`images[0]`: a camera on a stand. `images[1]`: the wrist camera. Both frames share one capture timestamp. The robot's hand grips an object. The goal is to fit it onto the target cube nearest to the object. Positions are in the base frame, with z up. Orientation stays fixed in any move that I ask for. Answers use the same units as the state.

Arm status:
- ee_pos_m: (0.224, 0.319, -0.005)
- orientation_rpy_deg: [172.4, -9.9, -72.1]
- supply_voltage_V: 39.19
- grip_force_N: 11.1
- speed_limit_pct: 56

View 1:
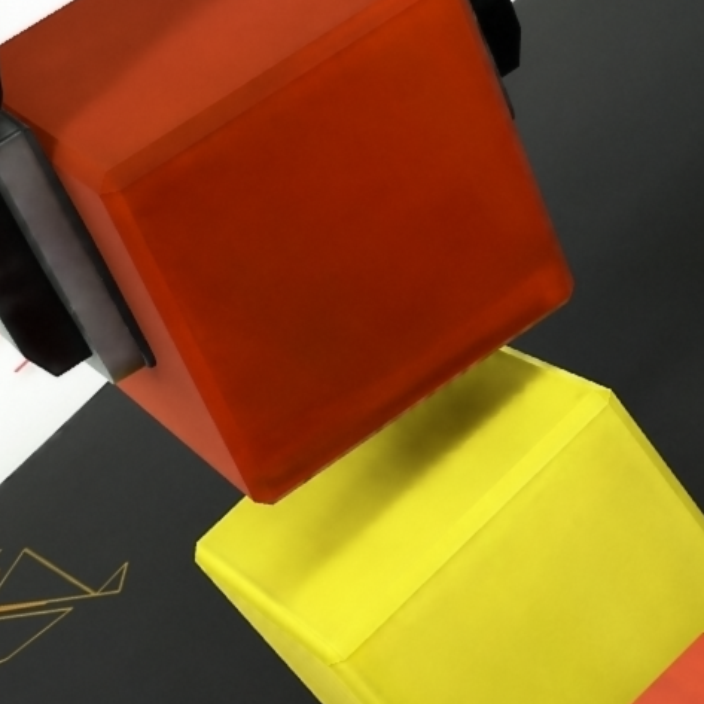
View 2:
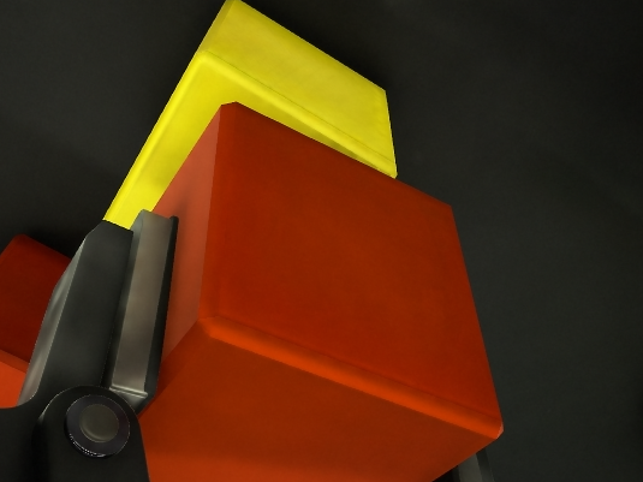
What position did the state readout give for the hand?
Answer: (0.224, 0.319, -0.005)
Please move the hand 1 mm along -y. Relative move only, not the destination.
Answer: (0.000, -0.001, 0.000)
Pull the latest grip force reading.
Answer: 11.1 N
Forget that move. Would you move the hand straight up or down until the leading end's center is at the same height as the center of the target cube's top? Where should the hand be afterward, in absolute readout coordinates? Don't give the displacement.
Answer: (0.224, 0.319, -0.021)
